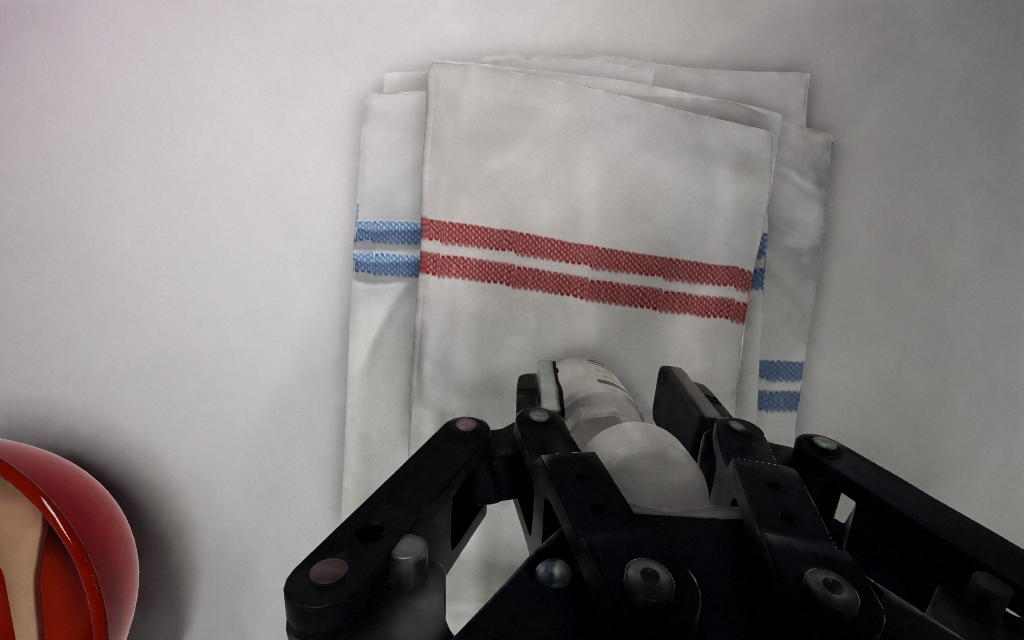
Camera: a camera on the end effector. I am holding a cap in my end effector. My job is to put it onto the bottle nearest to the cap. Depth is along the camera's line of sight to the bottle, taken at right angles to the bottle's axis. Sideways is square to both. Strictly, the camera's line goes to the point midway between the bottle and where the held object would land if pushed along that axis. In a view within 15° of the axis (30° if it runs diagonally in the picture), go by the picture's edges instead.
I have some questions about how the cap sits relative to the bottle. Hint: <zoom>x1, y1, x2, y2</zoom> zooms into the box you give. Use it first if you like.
<zoom>470, 350, 700, 580</zoom>
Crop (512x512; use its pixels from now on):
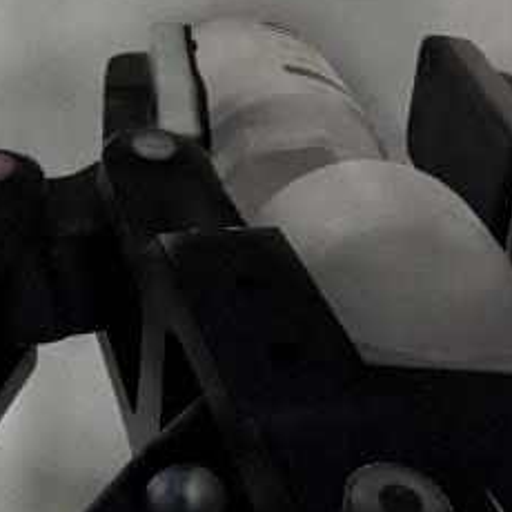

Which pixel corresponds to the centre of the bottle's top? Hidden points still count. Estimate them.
(297, 228)

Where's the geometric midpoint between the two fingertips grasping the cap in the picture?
(296, 85)

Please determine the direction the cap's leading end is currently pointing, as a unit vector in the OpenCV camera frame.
[0.00, 0.03, 1.00]

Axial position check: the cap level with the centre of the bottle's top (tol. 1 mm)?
No

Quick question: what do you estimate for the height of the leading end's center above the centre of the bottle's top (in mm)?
30

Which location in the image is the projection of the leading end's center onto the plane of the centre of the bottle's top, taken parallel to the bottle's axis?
(313, 219)

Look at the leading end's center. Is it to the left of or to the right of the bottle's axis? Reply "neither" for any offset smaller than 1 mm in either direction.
Right

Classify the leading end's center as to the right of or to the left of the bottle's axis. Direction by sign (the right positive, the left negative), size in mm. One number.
3

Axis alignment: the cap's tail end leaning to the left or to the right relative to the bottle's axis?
Right

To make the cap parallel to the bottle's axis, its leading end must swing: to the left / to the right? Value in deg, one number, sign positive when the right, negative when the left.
3
